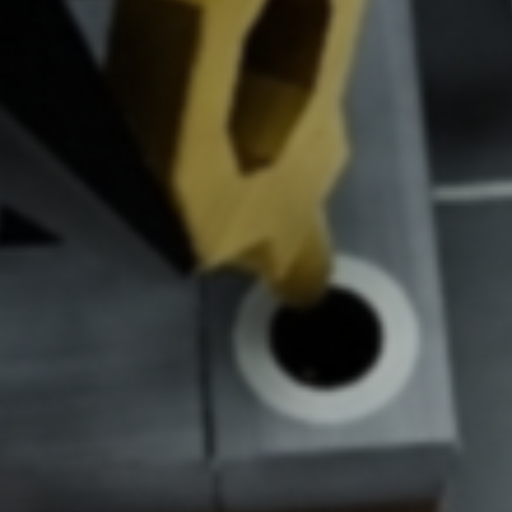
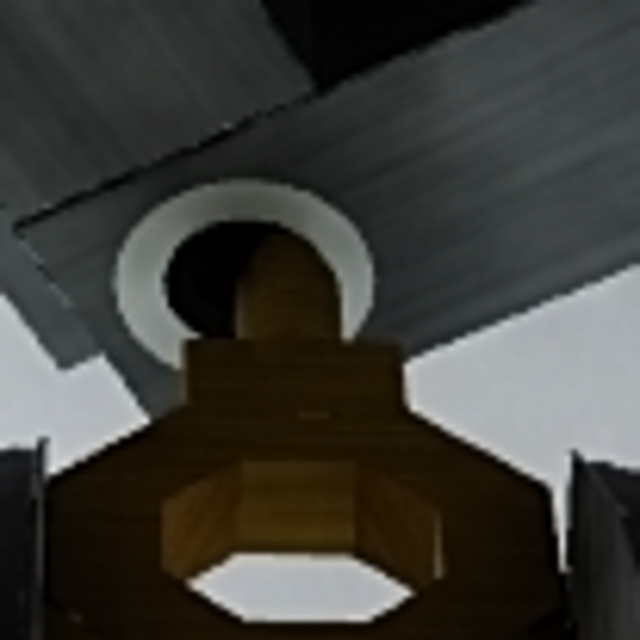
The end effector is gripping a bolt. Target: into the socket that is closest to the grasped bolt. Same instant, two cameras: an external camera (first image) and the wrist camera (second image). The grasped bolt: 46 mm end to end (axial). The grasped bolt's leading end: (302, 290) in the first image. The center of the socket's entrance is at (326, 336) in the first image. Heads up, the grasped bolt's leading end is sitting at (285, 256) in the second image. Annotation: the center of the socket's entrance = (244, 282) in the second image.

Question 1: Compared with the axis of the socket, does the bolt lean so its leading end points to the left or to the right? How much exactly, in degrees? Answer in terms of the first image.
7 deg right

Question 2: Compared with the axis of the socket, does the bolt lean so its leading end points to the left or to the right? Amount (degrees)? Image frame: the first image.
7 deg right

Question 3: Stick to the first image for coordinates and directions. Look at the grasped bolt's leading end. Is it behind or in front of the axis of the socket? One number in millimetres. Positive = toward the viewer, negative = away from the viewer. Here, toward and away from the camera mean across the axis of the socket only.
-3.4

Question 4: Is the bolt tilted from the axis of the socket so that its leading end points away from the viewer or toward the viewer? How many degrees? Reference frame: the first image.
3 deg toward
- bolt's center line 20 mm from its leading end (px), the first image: (267, 156)
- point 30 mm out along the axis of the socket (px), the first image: (330, 150)
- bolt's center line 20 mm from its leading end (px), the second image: (294, 450)
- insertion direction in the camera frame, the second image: [0.03, -0.51, 0.86]
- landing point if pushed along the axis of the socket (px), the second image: (285, 239)
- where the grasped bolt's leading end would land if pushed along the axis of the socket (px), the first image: (302, 298)

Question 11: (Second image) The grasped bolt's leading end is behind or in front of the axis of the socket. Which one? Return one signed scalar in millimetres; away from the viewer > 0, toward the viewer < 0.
-3.1

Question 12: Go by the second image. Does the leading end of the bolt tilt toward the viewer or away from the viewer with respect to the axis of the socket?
away

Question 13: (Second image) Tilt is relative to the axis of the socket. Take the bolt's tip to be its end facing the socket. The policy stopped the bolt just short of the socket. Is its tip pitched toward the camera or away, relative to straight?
Its tip is pitched away from the camera.
